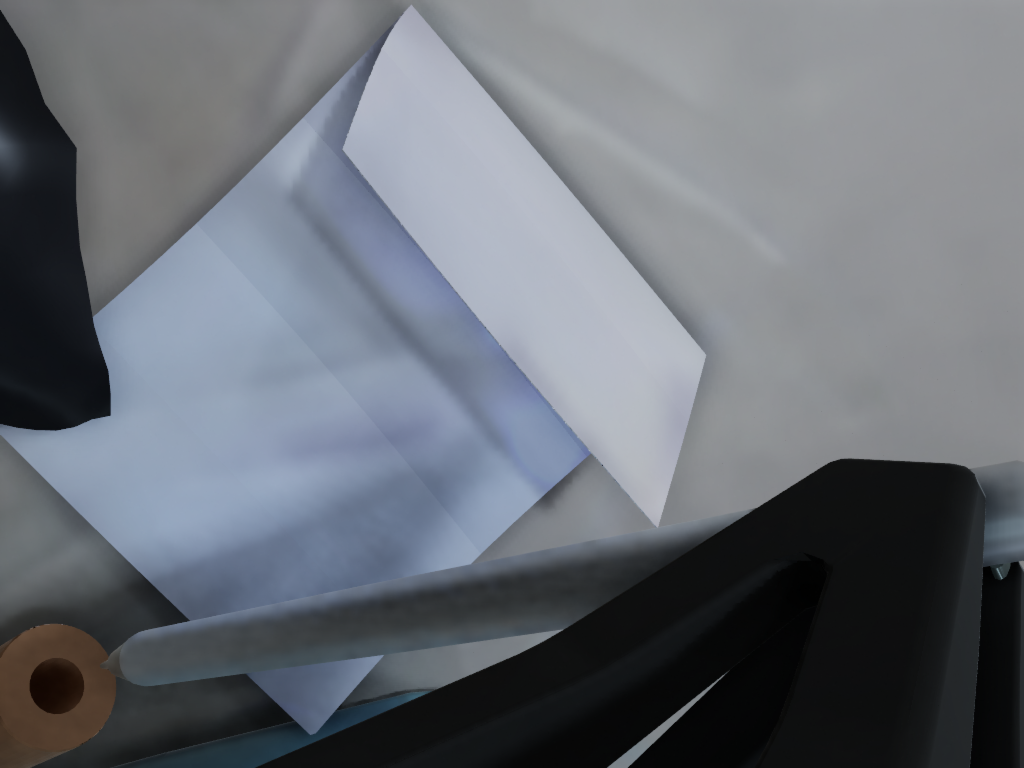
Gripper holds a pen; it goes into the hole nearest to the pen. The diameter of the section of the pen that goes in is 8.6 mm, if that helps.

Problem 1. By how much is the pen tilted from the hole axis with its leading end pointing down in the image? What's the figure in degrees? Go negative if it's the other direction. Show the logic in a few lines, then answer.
Leading end at (102, 665)
50 mm back along its center line: (311, 631)
If it were straight, that would be at (279, 573)
The difference has a component of 66.1 px down in the image
At about 7.57 px/mm, that's 66.1 / 7.57 = 8.7 mm
Its back end leans asin(8.7 / 50) = 10° that way, so its leading end points up in the image
Final answer: -10

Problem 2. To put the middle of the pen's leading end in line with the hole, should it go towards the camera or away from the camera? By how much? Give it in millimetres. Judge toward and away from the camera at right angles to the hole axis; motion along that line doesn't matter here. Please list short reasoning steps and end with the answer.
Leading end at (102, 665), hole at (57, 685)
Gap along the axis ≈ 30.8 mm
Pushed straight in, it lands at (19, 708)
Its miss has a component of 44.2 px towards the camera
Scale that way ≈ 5.62 px/mm
Offset = 44.2 / 5.62 = 7.9 mm
Final answer: 7.9 mm away

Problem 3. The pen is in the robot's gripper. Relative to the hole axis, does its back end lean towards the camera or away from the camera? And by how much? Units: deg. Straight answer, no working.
1° away
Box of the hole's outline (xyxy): [29, 657, 84, 714]
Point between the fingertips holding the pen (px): (931, 510)
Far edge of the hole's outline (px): (81, 673)
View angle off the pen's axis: 32°
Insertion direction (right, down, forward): [-0.69, 0.39, 0.61]
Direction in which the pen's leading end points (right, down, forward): [-0.77, 0.24, 0.59]
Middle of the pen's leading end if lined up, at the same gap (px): (140, 641)
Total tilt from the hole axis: 10°
